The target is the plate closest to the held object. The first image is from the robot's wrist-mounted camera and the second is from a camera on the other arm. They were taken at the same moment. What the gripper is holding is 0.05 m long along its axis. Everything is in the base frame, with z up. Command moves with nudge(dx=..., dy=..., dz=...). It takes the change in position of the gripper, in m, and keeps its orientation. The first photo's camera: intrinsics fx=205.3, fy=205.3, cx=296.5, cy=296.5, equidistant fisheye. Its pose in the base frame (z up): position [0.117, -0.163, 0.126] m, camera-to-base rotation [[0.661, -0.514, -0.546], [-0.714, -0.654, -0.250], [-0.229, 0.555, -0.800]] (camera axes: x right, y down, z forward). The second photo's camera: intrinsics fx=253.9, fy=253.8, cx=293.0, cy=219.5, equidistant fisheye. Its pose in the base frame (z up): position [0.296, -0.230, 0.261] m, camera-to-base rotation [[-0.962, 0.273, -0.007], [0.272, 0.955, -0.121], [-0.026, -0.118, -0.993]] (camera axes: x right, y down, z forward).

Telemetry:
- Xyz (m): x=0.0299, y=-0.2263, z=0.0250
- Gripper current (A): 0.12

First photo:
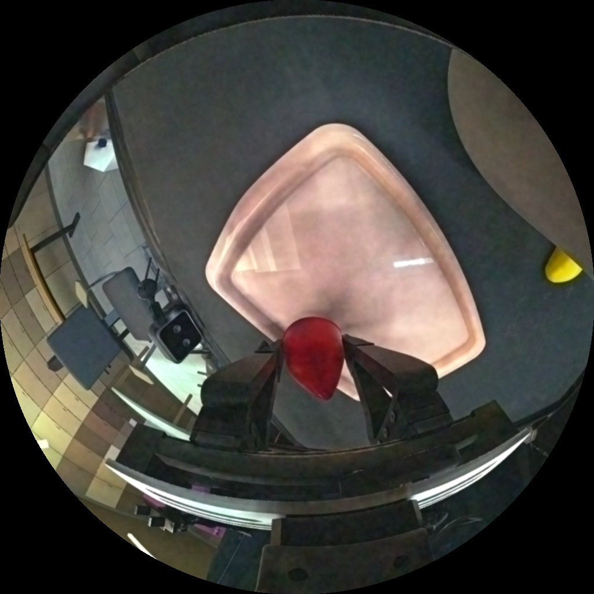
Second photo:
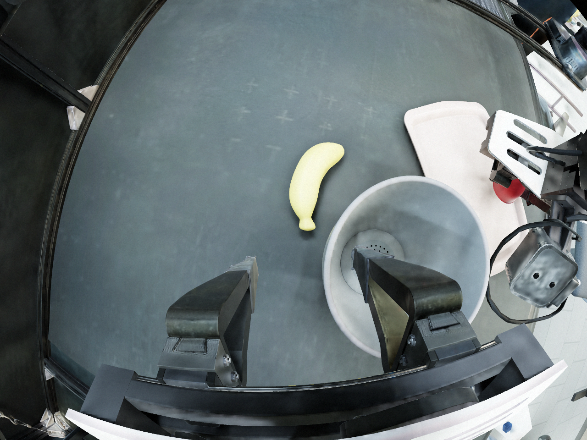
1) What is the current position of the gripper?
x=0.0299, y=-0.2263, z=0.0250
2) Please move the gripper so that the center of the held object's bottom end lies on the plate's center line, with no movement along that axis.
nudge(dx=0.0311, dy=-0.0162, dz=0.0000)
